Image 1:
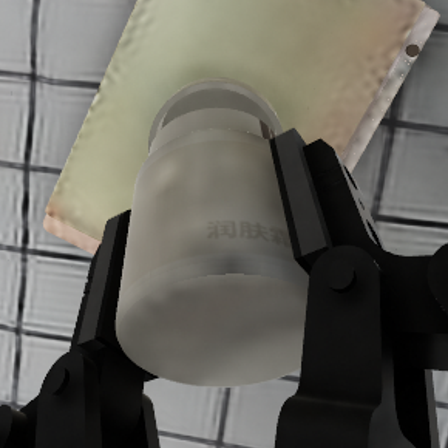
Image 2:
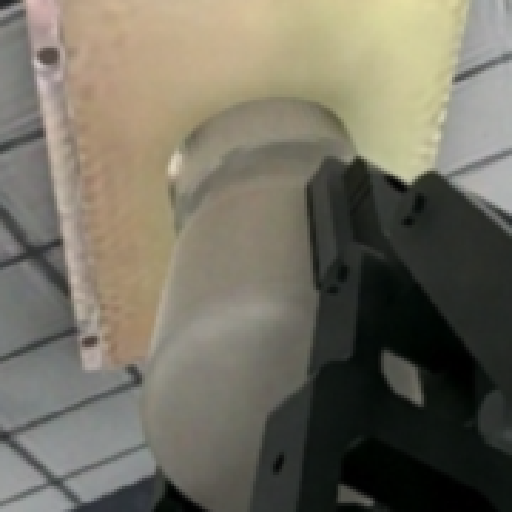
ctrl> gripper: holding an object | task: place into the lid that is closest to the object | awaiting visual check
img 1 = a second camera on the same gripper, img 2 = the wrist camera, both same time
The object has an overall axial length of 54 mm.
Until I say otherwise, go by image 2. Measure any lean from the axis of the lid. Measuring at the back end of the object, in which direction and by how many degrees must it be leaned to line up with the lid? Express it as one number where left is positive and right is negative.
-11°
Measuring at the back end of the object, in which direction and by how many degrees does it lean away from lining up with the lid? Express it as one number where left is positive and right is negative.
+11°
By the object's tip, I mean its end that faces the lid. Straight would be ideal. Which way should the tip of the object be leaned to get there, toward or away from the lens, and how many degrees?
Toward the lens, 24°
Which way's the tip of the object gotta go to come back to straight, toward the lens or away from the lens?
Toward
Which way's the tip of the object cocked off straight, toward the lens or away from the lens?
Away
